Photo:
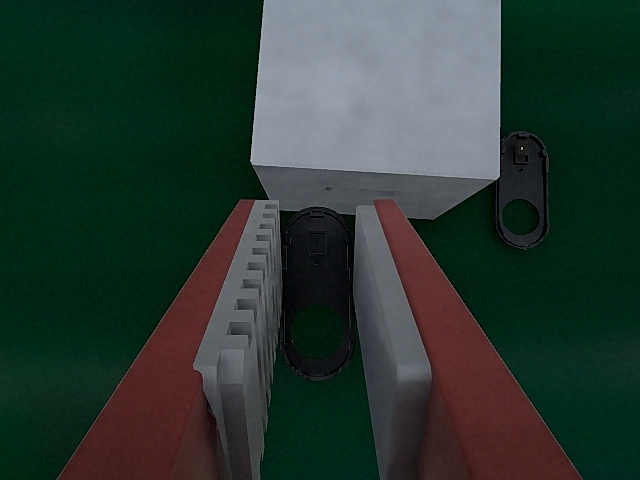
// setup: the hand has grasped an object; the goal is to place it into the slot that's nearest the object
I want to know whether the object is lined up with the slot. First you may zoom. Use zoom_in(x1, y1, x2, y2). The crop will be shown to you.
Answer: zoom_in(110, 120, 440, 450)
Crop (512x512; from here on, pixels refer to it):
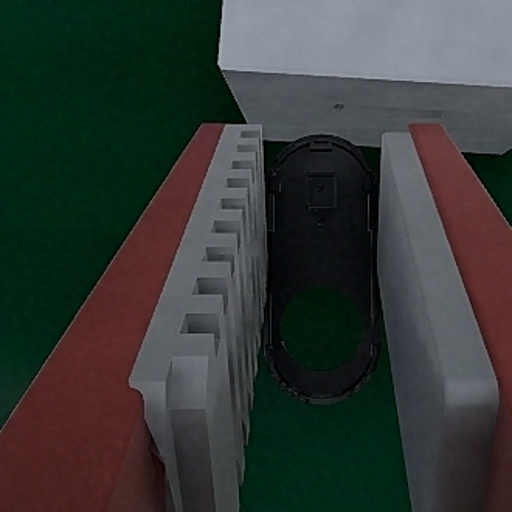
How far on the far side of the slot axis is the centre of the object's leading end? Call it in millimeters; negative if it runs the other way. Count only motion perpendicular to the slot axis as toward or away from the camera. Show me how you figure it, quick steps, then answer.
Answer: Leading end at (321, 134), slot at (387, 112)
Gap along the axis ≈ 5.2 mm
Pushed straight in, it lands at (323, 93)
Its miss has a component of 15.7 px nearer to the camera
Scale that way ≈ 1.96 px/mm
Offset = 15.7 / 1.96 = 8.0 mm
So: -8.0
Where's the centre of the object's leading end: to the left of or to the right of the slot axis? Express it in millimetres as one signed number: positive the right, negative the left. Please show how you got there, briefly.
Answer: Leading end at (321, 134), slot at (387, 112)
Gap along the axis ≈ 5.2 mm
Pushed straight in, it lands at (323, 93)
Its miss has a component of 65.1 px to the left
Scale that way ≈ 7.63 px/mm
Offset = 65.1 / 7.63 = 8.5 mm
So: -8.5
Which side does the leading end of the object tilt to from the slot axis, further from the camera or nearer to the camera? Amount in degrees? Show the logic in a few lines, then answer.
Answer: Leading end at (321, 134)
30 mm back along its center line: (321, 381)
If it were straight, that would be at (305, 382)
The difference has a component of 1.2 px further from the camera
At about 1.49 px/mm, that's 1.2 / 1.49 = 0.8 mm
Its back end leans asin(0.8 / 30) = 2° that way, so its leading end points nearer to the camera
So: Nearer, 2°
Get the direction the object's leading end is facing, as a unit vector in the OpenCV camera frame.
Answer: [0.00, -0.99, 0.10]
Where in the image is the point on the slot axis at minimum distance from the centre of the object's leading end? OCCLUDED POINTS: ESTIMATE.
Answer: (385, 149)
